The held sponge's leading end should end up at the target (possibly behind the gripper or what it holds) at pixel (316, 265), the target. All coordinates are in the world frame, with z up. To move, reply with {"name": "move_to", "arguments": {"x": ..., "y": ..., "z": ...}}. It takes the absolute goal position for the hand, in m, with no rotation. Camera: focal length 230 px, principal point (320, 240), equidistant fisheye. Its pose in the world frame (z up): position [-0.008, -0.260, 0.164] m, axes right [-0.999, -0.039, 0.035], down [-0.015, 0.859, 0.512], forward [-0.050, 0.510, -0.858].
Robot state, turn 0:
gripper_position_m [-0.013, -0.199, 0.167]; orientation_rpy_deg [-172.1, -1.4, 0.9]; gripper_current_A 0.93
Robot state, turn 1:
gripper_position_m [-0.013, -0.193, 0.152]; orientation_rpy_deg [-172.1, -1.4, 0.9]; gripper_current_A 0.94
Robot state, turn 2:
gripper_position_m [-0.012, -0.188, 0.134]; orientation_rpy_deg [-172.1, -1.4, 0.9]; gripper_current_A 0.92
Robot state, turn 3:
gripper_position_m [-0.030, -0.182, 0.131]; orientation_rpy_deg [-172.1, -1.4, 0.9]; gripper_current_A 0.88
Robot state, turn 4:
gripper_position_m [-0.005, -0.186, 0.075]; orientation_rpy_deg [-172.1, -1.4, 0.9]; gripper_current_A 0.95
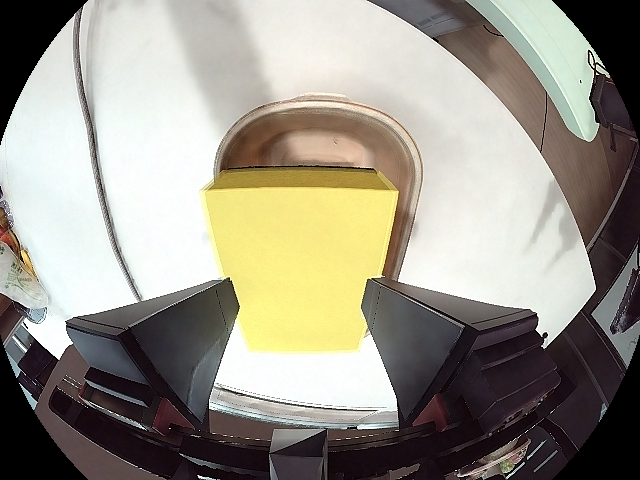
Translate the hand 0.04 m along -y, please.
{"name": "move_to", "arguments": {"x": -0.005, "y": -0.226, "z": 0.075}}
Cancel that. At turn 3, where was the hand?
[-0.030, -0.182, 0.131]
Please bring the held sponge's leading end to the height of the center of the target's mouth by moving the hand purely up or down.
{"name": "move_to", "arguments": {"x": -0.005, "y": -0.186, "z": 0.067}}
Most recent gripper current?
0.95 A
